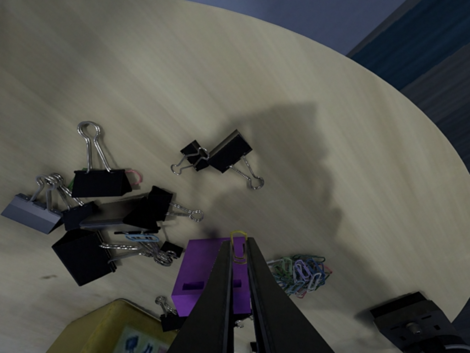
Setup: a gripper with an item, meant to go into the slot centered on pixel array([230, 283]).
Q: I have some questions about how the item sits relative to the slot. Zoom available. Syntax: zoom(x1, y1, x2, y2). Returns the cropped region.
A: zoom(190, 200, 290, 300)
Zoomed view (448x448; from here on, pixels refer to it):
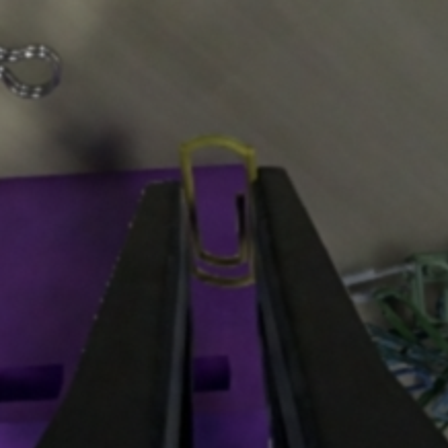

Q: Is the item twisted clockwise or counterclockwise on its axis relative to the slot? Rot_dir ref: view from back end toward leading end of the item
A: Clockwise

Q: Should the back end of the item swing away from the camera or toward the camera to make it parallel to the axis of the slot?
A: Away

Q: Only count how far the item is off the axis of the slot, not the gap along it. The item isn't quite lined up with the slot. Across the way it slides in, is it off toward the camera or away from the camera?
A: away

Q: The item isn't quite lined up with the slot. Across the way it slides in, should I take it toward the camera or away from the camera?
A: toward

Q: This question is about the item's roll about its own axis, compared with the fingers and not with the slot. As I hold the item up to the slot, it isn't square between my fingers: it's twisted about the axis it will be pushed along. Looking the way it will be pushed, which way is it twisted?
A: Clockwise

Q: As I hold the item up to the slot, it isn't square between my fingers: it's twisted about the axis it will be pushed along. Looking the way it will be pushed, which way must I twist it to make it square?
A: Counterclockwise

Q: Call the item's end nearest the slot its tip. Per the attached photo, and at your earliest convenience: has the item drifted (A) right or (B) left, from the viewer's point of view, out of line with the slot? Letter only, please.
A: A
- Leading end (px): (223, 283)
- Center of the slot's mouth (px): (182, 374)
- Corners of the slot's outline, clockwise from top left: (135, 360), (230, 354), (232, 390), (132, 395)
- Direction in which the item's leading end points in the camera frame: [0.06, 0.79, 0.62]
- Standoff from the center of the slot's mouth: 12.4 mm
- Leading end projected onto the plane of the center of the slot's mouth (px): (227, 332)
